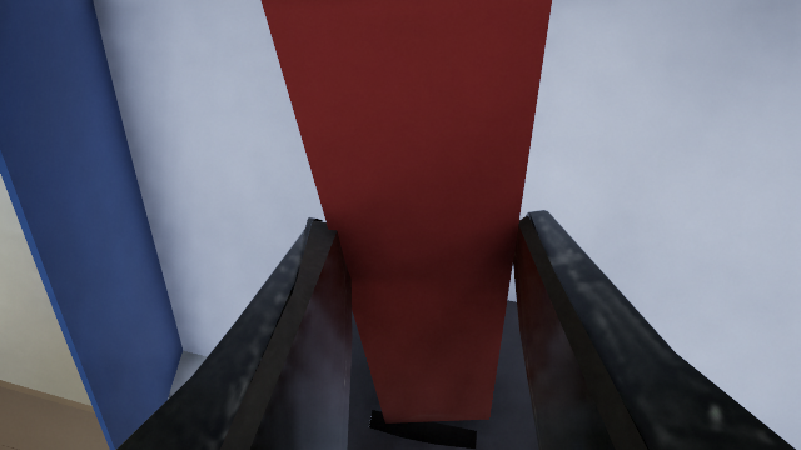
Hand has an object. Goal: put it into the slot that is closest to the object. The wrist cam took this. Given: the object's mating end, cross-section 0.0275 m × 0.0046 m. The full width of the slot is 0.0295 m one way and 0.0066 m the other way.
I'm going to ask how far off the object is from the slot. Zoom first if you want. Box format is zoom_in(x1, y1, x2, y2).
zoom_in(310, 30, 730, 450)
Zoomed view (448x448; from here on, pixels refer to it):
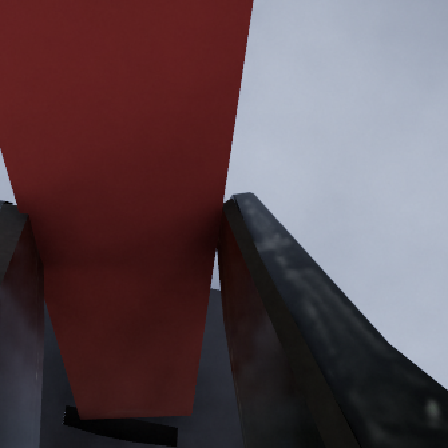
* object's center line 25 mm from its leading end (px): (131, 371)
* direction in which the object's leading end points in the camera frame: [0.08, 0.59, 0.80]

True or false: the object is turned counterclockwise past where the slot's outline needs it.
True

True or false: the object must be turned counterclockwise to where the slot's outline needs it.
False
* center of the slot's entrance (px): (120, 427)
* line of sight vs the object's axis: 19 degrees
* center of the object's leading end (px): (135, 410)
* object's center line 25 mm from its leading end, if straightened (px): (154, 347)
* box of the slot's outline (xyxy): [62, 405, 177, 447]

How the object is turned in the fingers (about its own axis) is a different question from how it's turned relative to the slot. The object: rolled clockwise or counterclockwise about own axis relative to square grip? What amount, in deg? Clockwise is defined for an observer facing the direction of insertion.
0 degrees

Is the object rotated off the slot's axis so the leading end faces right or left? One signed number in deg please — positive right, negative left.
+8

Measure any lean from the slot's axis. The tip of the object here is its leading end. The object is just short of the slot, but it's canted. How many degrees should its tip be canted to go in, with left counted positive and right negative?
+8°
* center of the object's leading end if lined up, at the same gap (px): (125, 409)
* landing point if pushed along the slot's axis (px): (129, 428)

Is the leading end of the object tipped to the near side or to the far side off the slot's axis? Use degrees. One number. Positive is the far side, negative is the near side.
+17

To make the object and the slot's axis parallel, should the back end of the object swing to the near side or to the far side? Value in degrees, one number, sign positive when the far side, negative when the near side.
+17
